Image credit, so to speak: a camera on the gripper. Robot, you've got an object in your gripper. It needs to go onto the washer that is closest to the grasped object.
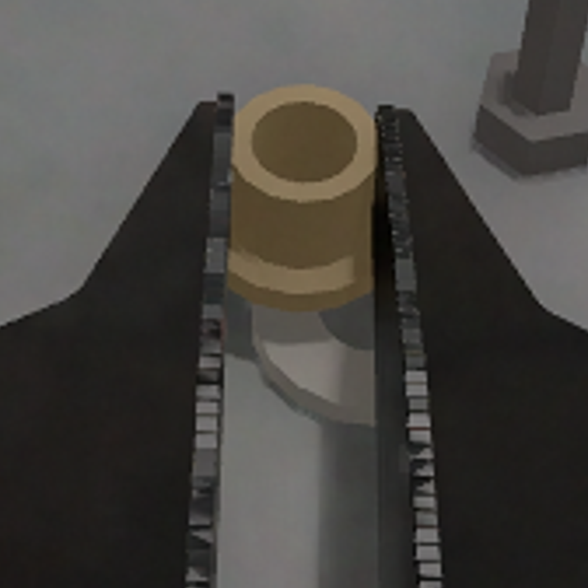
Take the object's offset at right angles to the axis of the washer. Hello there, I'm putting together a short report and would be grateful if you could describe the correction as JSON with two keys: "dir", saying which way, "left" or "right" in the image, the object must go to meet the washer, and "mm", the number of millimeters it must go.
{"dir": "right", "mm": 5.3}

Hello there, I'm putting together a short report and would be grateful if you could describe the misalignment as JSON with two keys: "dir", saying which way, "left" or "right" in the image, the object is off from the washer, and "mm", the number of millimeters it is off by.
{"dir": "left", "mm": 5.3}

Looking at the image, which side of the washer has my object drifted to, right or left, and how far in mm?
Left, 5.3 mm

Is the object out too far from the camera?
Yes
